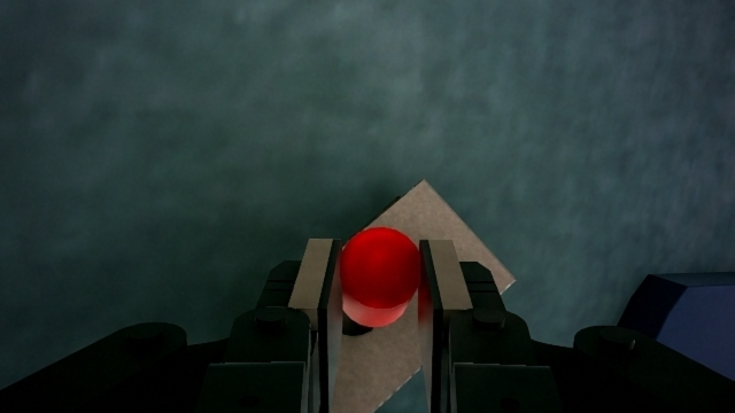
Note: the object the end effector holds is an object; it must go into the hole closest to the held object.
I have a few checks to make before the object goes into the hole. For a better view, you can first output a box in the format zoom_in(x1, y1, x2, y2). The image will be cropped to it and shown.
zoom_in(280, 210, 440, 370)
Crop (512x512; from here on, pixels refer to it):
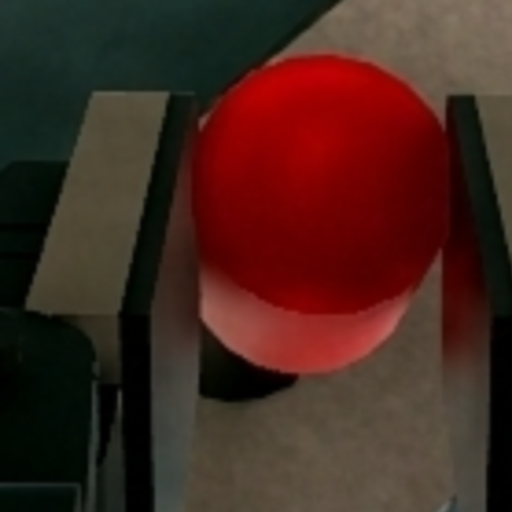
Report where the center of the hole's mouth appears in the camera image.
[234, 295]
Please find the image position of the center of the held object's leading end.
[299, 262]
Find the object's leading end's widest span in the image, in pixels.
230
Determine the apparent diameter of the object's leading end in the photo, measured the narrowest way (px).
222
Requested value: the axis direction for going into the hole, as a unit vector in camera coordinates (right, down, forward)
[-0.11, 0.27, 0.96]
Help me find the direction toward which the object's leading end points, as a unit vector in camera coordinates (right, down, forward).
[-0.05, 0.30, 0.95]
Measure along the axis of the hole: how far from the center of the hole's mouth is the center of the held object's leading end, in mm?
Hard to tell from nearly end-on: roughly 8 to 30 mm. A look from the side would help.
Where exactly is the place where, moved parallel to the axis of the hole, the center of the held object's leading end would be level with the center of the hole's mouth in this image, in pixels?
[266, 306]
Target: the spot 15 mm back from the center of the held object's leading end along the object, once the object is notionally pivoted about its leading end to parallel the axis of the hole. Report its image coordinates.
[325, 227]
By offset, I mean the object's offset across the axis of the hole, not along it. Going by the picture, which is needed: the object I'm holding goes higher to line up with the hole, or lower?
higher
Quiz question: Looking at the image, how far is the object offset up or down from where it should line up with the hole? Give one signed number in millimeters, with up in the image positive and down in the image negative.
-0.9 mm
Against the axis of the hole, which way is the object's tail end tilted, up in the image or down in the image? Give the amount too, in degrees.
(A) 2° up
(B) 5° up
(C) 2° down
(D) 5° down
A
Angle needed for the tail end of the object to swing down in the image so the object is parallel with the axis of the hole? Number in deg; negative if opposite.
2
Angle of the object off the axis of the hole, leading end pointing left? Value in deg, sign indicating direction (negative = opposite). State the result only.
-4
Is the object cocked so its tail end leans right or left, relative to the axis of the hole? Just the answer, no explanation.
Left
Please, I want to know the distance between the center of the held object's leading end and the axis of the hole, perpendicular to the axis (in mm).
2.9
